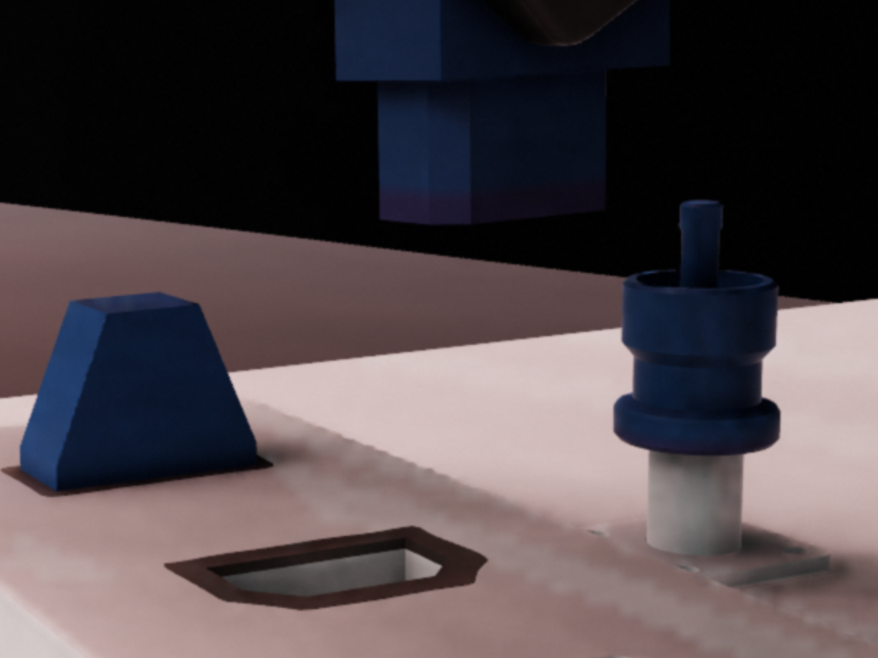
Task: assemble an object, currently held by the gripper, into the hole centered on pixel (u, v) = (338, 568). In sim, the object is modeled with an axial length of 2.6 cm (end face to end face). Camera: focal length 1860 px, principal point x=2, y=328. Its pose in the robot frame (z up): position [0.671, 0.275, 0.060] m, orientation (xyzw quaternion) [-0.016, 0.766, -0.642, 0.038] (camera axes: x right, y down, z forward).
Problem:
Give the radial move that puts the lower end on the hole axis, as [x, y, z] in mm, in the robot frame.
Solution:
[11.8, -3.9, 0.0]
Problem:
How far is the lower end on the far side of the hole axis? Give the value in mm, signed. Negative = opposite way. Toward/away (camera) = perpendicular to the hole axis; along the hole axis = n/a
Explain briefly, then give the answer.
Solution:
Lower end at x=502, y=213, hole at x=338, y=568
Gap along the axis ≈ 28.4 mm
Pushed straight in, it lands at x=499, y=582
Its miss has a component of 8.7 px nearer to the camera
Scale that way ≈ 3.9 px/mm
Offset = 8.7 / 3.9 = 2.2 mm
Final answer: -2.2
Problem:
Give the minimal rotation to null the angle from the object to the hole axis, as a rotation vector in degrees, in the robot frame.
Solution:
[-1, -1, 0]
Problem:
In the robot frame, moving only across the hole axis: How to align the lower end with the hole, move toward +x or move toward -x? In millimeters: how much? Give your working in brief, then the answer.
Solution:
Move to the right ≈ -12.2 mm, along [-0.99, 0.14, 0.00]
Move further from the camera ≈ 2.2 mm, along [-0.14, -0.99, 0.00]
x: -12.2 × -0.99 + 2.2 × -0.14 = 11.8 mm
Final answer: 11.8 mm +x
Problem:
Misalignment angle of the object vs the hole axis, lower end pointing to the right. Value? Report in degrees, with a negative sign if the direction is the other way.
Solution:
1
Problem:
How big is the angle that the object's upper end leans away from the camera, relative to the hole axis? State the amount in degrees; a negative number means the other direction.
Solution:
1
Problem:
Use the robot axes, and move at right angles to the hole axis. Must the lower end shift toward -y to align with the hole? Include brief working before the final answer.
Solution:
Move to the right ≈ -12.2 mm, along [-0.99, 0.14, 0.00]
Move further from the camera ≈ 2.2 mm, along [-0.14, -0.99, 0.00]
y: -12.2 × 0.14 + 2.2 × -0.99 = -3.9 mm
Final answer: yes
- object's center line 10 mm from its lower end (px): x=501, y=77
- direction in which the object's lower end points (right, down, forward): [0.05, 0.99, 0.15]
